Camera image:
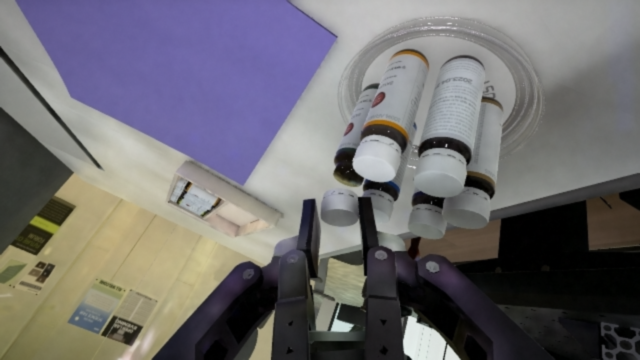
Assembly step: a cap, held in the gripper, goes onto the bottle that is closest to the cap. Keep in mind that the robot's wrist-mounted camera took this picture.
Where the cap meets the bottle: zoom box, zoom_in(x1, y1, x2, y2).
zoom_in(290, 150, 390, 250)
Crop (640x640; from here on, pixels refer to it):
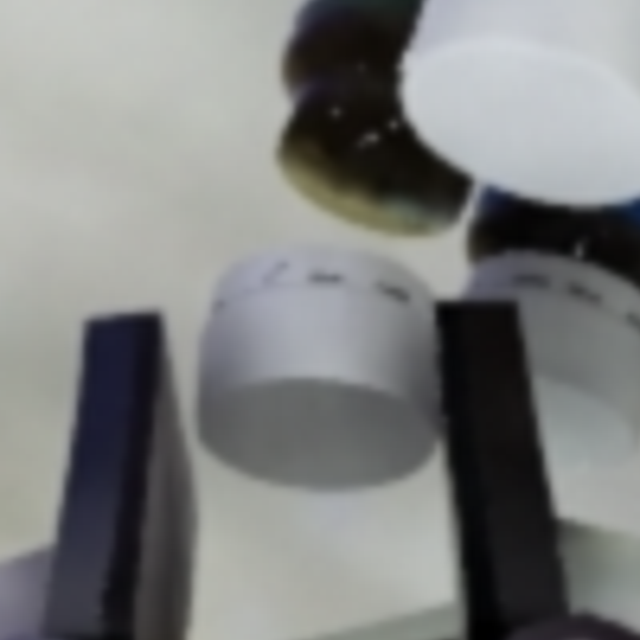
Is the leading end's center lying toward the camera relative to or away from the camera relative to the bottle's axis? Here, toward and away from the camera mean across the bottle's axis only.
away
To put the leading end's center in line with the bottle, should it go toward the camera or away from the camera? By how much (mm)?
3.2 mm toward
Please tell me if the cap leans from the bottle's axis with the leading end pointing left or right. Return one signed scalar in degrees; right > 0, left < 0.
-14
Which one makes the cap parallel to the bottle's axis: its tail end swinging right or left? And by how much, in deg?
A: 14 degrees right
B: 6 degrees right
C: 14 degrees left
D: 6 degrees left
C
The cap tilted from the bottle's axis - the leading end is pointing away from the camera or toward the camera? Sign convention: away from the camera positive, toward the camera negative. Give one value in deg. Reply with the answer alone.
8
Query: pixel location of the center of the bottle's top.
(369, 182)
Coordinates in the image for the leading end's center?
(324, 306)
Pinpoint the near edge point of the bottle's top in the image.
(387, 135)
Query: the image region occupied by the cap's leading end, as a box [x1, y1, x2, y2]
[211, 244, 438, 363]
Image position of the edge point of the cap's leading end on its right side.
(436, 324)
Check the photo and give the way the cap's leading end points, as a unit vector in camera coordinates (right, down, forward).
[0.10, -0.82, 0.57]
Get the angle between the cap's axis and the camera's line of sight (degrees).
58
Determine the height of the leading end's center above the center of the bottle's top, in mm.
11.9
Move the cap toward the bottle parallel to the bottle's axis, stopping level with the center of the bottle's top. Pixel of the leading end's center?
(365, 198)
